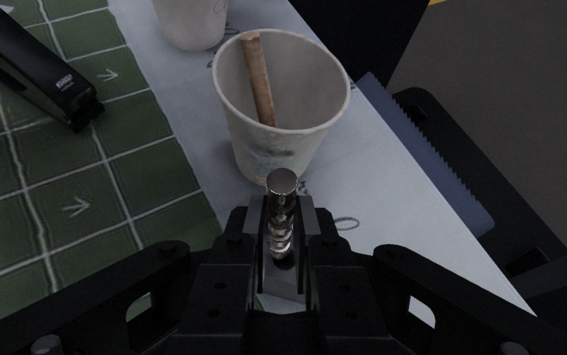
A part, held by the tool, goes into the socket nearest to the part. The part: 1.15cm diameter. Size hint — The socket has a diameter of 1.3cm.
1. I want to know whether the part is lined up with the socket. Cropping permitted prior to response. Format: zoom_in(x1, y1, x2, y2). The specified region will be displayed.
zoom_in(210, 200, 310, 300)
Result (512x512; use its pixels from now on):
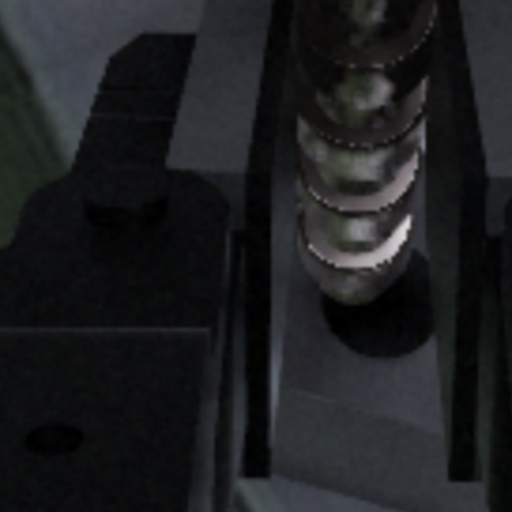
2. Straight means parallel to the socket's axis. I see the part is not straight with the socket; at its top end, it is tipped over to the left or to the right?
It is tipped to the left.
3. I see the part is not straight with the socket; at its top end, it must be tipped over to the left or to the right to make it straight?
It must be tipped to the right.
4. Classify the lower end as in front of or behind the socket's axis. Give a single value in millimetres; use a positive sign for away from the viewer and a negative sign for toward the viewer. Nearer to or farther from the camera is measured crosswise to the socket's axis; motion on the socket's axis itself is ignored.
1
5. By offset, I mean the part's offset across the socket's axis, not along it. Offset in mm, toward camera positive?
-1 mm
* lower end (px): x=354, y=269
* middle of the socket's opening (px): x=382, y=297
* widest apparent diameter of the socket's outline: 124 px
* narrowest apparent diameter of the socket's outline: 118 px
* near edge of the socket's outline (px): x=360, y=354
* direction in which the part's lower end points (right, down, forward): [-0.02, 0.49, 0.87]
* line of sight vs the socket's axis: 19 degrees
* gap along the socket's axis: 2 mm
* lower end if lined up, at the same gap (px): x=385, y=290
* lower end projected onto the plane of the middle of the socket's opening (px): x=351, y=276
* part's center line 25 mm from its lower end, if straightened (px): x=384, y=184
